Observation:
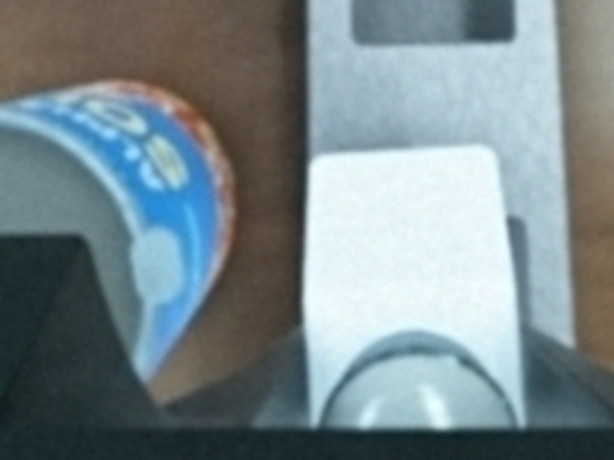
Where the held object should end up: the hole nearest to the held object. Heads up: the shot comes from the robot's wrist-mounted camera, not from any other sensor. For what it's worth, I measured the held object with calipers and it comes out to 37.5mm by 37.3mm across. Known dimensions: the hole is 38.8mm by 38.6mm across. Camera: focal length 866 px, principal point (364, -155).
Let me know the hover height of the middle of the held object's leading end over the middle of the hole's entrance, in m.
0.016
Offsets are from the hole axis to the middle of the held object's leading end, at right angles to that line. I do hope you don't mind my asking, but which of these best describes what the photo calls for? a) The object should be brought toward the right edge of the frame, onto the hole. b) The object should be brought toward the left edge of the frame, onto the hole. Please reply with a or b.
a
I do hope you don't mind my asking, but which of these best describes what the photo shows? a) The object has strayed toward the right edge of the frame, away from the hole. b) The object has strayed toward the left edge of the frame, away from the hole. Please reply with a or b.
b
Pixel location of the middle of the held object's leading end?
(407, 241)
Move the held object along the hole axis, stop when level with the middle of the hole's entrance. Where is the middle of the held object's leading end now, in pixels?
(406, 222)
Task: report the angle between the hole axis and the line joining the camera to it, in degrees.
17
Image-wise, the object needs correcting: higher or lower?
Lower
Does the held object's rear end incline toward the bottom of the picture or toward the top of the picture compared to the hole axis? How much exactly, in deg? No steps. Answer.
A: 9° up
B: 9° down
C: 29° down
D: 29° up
B
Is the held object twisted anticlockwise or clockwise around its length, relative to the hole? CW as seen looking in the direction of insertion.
Anticlockwise
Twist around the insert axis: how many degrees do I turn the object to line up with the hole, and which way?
3°, clockwise
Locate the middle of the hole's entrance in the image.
(442, 310)
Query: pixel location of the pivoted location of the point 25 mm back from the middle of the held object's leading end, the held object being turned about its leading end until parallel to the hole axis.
(410, 276)
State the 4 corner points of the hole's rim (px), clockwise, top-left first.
(353, 217), (526, 215), (536, 407), (355, 408)
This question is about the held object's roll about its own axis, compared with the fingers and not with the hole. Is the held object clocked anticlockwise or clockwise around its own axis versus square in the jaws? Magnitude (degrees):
3° anticlockwise
